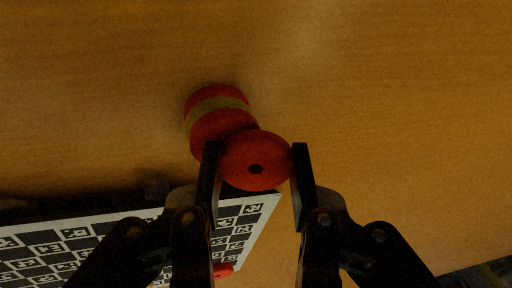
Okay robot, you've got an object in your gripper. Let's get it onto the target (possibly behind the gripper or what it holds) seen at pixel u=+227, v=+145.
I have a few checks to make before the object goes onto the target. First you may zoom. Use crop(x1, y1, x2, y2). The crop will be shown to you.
crop(140, 0, 360, 220)
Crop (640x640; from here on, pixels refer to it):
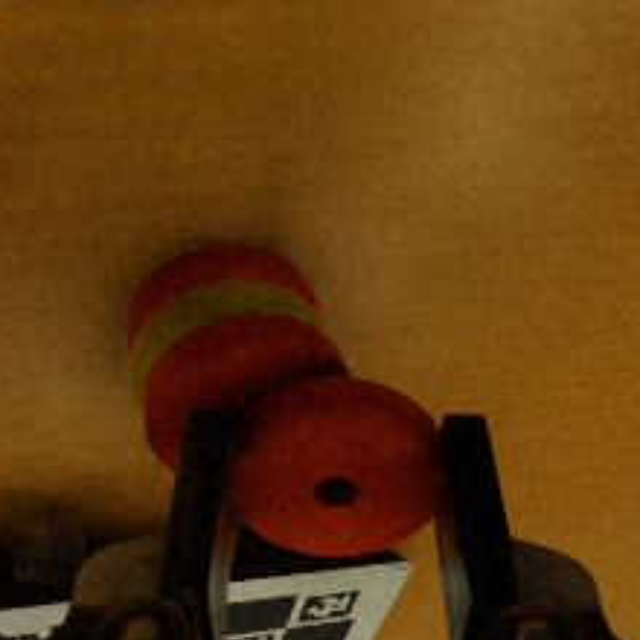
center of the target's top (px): (254, 424)
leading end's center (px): (336, 453)
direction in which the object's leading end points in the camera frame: [0.00, -0.69, 0.72]
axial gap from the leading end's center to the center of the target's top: 7.5 mm
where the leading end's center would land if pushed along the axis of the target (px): (325, 422)
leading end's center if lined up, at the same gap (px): (262, 456)
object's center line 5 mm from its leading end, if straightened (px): (343, 475)
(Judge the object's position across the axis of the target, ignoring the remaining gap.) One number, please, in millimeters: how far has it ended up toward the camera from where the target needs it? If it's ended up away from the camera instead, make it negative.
-5.3 mm
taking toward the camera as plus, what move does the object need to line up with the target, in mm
+5.3 mm
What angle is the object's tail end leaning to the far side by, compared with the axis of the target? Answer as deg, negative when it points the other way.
-8
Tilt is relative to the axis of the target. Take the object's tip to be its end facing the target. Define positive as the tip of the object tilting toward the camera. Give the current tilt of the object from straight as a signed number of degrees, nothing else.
-8
